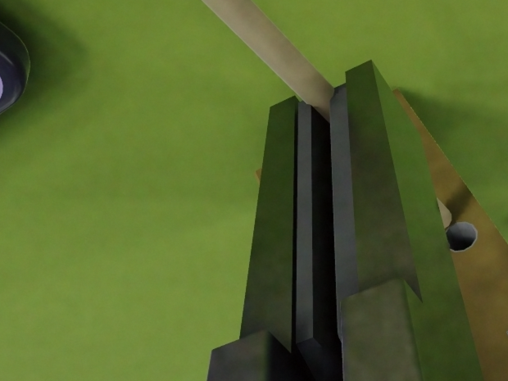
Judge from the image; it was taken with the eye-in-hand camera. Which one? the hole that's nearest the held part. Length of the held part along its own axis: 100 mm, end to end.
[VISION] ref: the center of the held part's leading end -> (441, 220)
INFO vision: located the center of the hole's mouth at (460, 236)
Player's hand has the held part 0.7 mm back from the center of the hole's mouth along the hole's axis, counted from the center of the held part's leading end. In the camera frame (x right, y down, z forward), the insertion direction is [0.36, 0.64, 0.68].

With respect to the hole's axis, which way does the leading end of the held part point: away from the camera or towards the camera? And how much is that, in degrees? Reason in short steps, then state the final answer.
Leading end at (441, 220)
50 mm back along its center line: (303, 78)
If it were straight, that would be at (336, 15)
The difference has a component of 34.0 px towards the camera
At about 4.57 px/mm, that's 34.0 / 4.57 = 7.4 mm
Its back end leans asin(7.4 / 50) = 9° that way, so its leading end points away from the camera
Answer: Away, 9 degrees
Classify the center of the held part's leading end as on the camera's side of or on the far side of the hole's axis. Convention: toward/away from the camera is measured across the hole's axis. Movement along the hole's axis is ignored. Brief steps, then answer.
Leading end at (441, 220), hole at (460, 236)
Gap along the axis ≈ 0.7 mm
Pushed straight in, it lands at (442, 222)
Its miss has a component of 20.6 px away from the camera
Scale that way ≈ 4.58 px/mm
Offset = 20.6 / 4.58 = 4.5 mm
Answer: Far side
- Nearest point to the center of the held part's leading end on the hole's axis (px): (459, 234)
